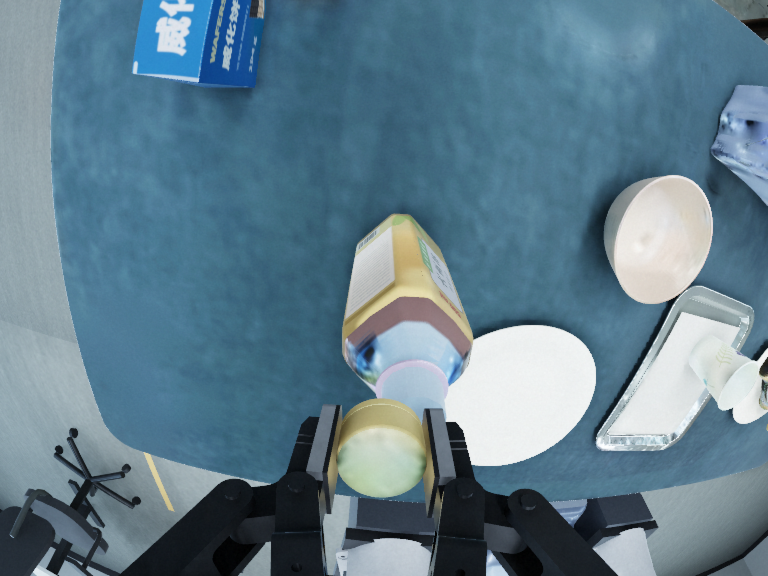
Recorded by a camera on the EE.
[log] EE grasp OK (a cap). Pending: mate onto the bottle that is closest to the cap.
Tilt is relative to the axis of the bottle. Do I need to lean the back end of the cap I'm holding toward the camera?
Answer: No.

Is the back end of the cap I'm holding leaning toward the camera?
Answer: Yes.

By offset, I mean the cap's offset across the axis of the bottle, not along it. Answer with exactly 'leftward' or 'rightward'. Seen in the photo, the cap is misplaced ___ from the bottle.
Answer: leftward

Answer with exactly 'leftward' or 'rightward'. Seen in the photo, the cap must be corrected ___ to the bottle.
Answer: rightward

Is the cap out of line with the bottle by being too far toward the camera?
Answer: Yes
